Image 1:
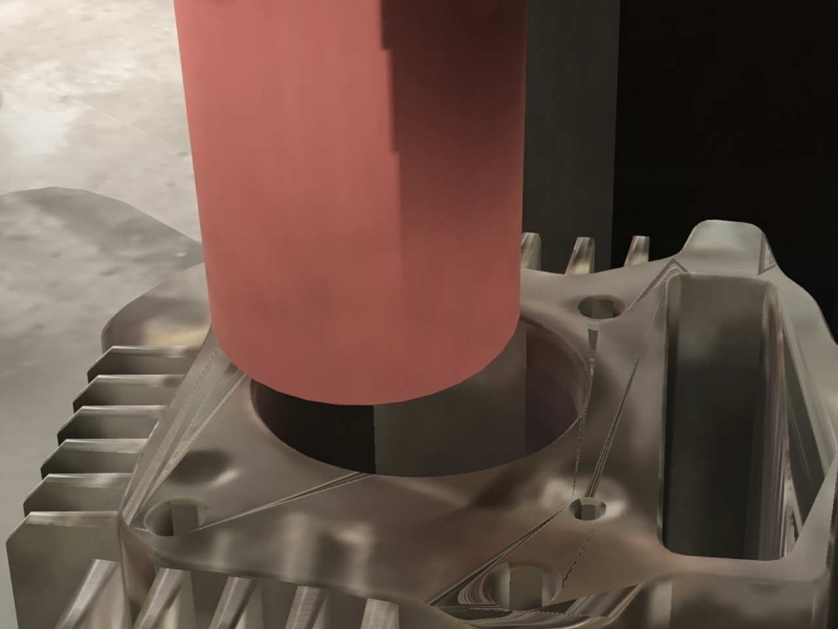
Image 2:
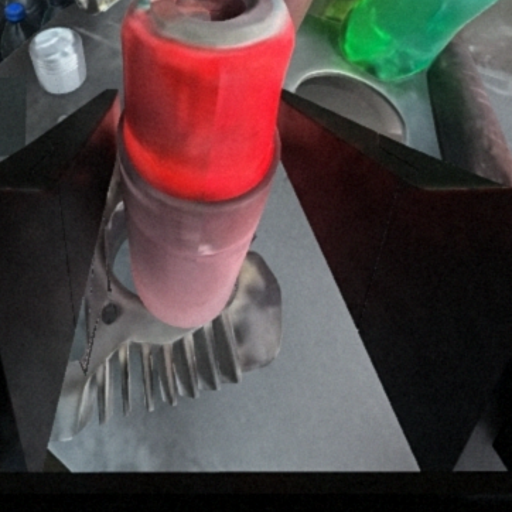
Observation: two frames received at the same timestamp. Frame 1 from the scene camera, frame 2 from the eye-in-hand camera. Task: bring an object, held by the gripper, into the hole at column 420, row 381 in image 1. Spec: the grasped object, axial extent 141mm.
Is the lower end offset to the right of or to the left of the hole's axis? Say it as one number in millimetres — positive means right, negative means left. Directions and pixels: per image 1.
-7.7
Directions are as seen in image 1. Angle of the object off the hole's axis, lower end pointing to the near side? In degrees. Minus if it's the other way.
-8.3
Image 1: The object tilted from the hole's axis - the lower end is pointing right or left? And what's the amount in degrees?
Right, 0.4°
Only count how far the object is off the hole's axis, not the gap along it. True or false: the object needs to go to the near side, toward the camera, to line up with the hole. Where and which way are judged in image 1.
True
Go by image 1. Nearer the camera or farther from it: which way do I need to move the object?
Nearer the camera.
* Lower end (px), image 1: (365, 304)
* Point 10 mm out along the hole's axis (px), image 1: (419, 320)
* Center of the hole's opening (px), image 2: (155, 237)
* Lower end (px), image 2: (182, 262)
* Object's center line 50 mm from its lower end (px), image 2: (188, 207)
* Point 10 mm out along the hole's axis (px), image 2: (156, 230)
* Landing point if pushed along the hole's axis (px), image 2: (181, 264)
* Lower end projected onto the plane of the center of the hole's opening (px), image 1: (366, 331)
